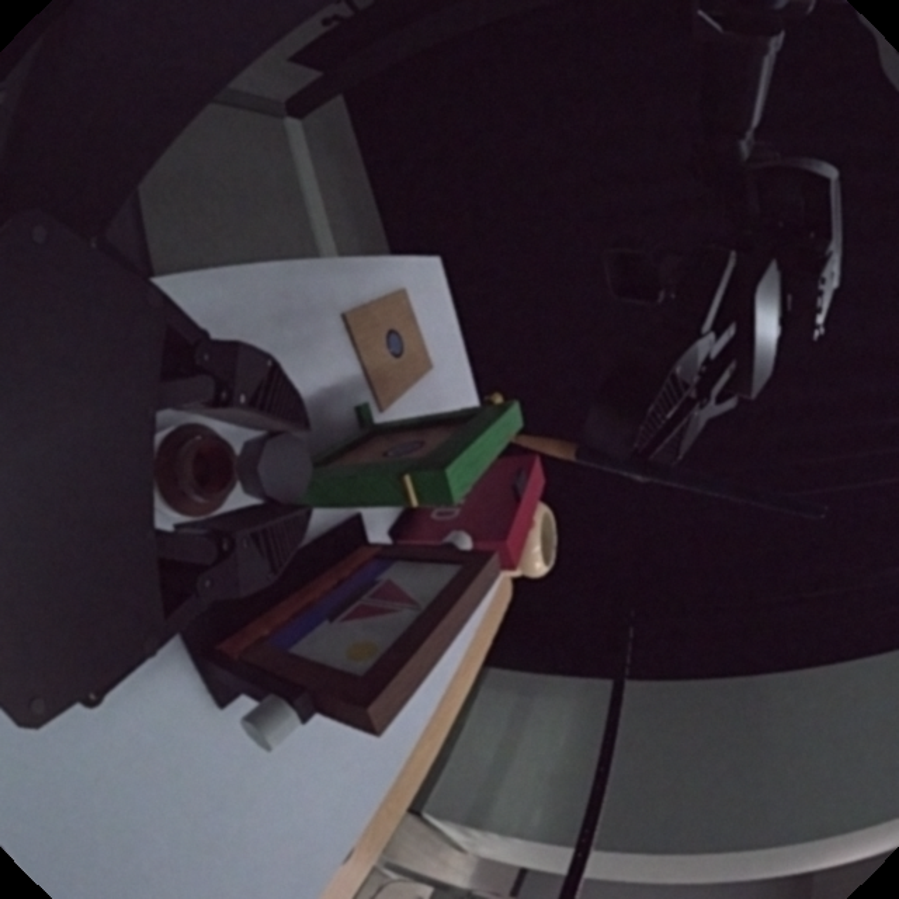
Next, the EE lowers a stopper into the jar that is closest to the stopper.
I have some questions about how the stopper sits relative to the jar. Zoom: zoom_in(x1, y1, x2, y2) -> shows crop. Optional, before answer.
zoom_in(180, 400, 330, 550)
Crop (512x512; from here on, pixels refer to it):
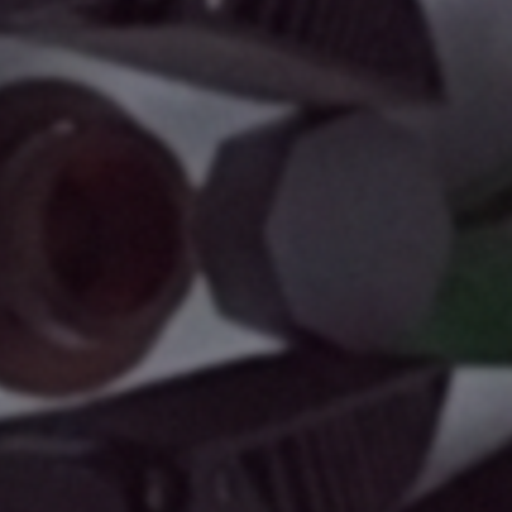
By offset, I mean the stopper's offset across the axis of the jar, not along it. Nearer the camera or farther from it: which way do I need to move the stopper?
Nearer the camera.
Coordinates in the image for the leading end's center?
(240, 229)
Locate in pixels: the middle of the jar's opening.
(113, 229)
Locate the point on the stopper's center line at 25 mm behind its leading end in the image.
(345, 230)
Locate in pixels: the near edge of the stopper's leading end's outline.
(182, 237)
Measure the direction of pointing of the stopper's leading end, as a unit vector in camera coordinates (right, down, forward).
[-0.88, 0.03, 0.47]
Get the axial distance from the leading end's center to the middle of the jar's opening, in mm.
22.5 mm
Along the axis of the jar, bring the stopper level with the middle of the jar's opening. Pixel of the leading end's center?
(160, 239)
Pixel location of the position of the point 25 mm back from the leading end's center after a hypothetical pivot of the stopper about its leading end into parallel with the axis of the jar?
(346, 216)
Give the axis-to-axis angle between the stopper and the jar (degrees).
4 degrees
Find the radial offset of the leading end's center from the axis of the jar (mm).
8.7 mm
